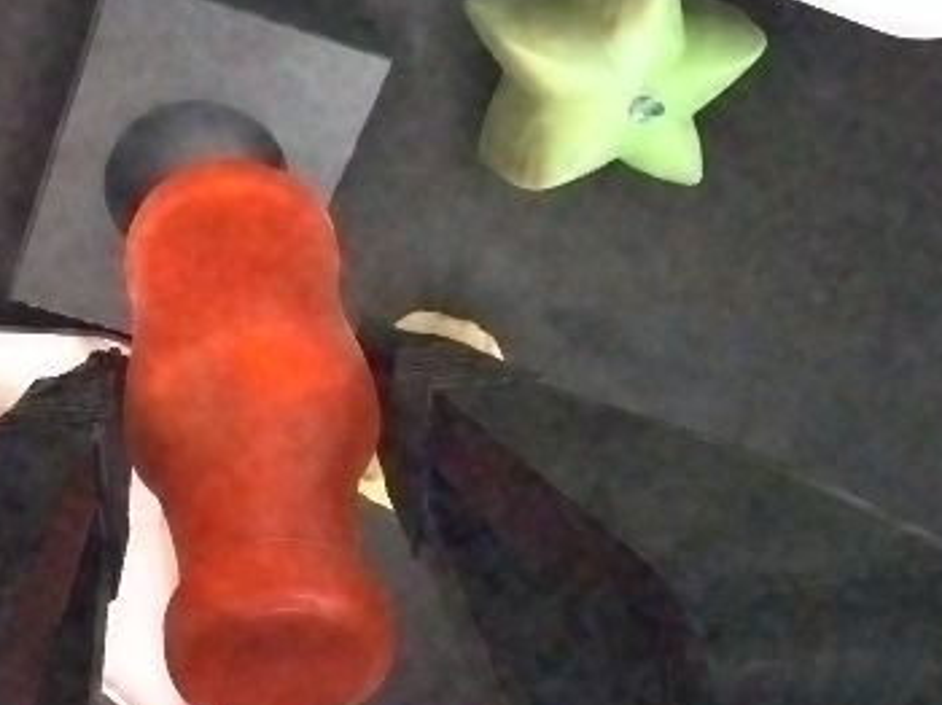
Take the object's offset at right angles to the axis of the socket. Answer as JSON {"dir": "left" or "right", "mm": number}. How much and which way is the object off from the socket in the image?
{"dir": "right", "mm": 4.4}
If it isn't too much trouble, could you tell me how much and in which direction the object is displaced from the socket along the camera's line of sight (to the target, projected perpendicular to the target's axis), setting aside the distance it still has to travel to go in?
3.6 mm toward the camera
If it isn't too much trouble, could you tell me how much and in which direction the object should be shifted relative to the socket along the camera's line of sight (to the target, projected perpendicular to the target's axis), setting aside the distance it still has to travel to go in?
3.6 mm away from the camera
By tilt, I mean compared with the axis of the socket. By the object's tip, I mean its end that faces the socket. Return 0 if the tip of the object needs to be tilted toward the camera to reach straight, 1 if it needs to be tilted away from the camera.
1
